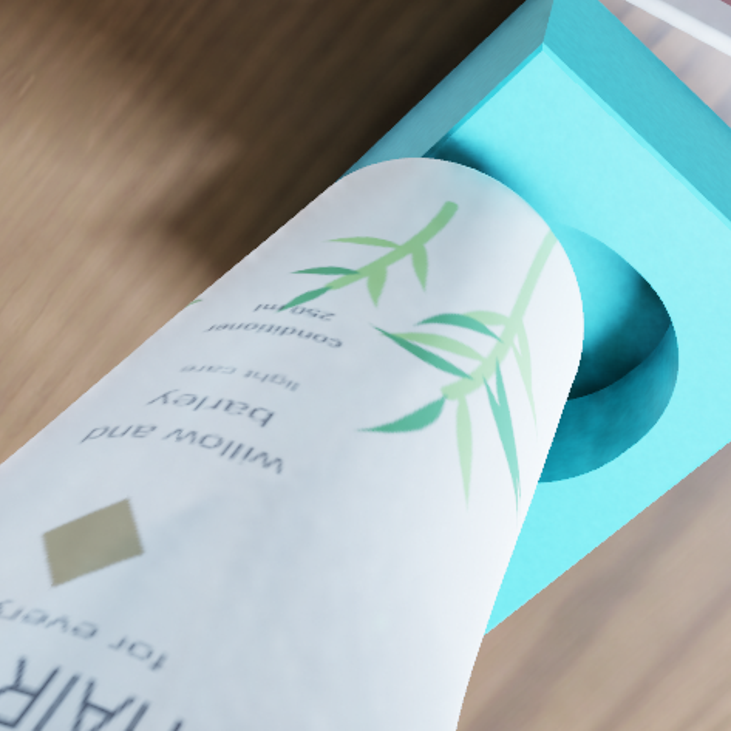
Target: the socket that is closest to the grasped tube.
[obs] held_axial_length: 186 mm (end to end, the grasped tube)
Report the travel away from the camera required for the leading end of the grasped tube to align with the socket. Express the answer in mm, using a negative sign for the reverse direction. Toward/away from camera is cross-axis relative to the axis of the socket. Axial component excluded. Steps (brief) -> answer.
Leading end at [432, 305], socket at [517, 353]
Gap along the axis ≈ 9.5 mm
Pushed straight in, it lands at [442, 275]
Its miss has a component of 56.6 px towards the camera
Scale that way ≈ 5.39 px/mm
Offset = 56.6 / 5.39 = 10.5 mm
Answer: 10.5
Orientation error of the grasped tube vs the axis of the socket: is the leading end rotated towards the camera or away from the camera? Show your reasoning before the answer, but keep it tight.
Leading end at [432, 305]
50 mm back along its center line: [303, 470]
If it were straight, that would be at [365, 521]
The difference has a component of 28.6 px towards the camera
At about 6.91 px/mm, that's 28.6 / 6.91 = 4.1 mm
Its back end leans asin(4.1 / 50) = 5° that way, so its leading end points away from the camera
Answer: away
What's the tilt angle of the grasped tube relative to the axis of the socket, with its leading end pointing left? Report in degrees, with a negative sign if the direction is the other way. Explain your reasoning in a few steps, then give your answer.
Leading end at [432, 305]
50 mm back along its center line: [303, 470]
If it were straight, that would be at [365, 521]
The difference has a component of 71.8 px left
At about 8.23 px/mm, that's 71.8 / 8.23 = 8.7 mm
Its back end leans asin(8.7 / 50) = 10° that way, so its leading end points right
Answer: -10
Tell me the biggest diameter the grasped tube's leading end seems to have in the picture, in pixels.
315
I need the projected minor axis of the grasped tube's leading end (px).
276
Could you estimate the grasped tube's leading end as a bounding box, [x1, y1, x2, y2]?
[288, 155, 585, 451]
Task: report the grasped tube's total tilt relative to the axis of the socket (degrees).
11
